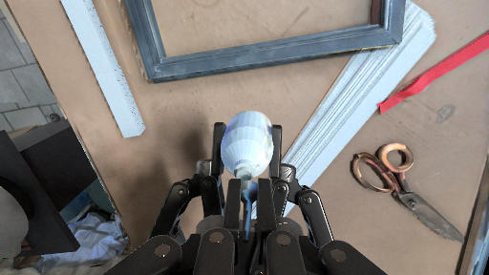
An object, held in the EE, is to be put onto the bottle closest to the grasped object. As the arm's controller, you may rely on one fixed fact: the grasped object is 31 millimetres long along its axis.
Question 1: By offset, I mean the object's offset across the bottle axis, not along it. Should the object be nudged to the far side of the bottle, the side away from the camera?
No

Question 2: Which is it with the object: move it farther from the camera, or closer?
Move it closer to the camera, 3.1 mm.

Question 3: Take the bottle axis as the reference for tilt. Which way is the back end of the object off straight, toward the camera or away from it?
Away from the camera, by 11°.

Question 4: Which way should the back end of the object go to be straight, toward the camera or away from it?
Toward the camera, by 11°.

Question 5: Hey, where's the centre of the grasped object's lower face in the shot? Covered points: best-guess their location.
[248, 188]

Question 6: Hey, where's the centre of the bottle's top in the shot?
[243, 176]

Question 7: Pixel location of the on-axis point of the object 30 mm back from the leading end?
[245, 237]

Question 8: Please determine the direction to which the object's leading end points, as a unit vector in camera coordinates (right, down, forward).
[0.07, -0.58, 0.81]

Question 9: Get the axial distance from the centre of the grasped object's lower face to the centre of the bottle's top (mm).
6.9 mm

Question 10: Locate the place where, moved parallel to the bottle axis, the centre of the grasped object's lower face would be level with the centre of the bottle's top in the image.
[249, 181]
